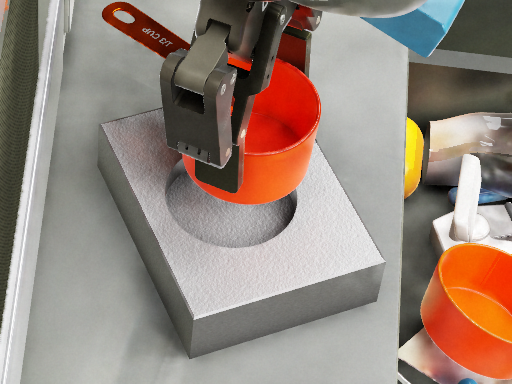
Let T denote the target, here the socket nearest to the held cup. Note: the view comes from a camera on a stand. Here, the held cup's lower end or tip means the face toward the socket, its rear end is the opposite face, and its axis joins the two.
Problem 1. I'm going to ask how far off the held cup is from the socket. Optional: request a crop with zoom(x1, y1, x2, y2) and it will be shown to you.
zoom(130, 60, 410, 340)
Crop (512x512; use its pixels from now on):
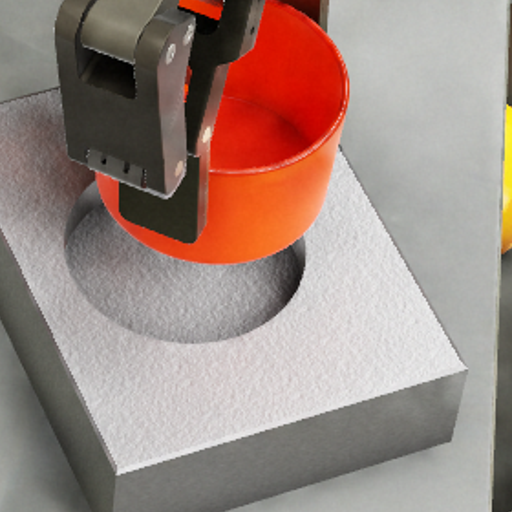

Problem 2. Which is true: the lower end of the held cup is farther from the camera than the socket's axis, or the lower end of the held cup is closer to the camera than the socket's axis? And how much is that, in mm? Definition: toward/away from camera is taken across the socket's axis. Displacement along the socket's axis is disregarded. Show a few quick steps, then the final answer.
Lower end at (211, 179), socket at (185, 246)
Gap along the axis ≈ 15.6 mm
Pushed straight in, it lands at (206, 217)
Its miss has a component of 31.3 px farther from the camera
Scale that way ≈ 2.92 px/mm
Offset = 31.3 / 2.92 = 10.7 mm
Answer: 10.7 mm farther

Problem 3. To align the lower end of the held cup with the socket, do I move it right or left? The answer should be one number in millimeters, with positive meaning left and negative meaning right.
4.6

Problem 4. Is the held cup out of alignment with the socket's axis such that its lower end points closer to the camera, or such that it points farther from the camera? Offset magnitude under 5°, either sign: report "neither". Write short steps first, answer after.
Lower end at (211, 179)
30 mm back along its center line: (220, 103)
If it were straight, that would be at (220, 104)
The difference has a component of 1.7 px farther from the camera
At about 2.94 px/mm, that's 1.7 / 2.94 = 0.6 mm
Its rear end leans asin(0.6 / 30) = 1° that way, so its lower end points closer to the camera
Answer: neither

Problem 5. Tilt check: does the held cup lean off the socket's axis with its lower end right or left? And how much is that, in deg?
0°
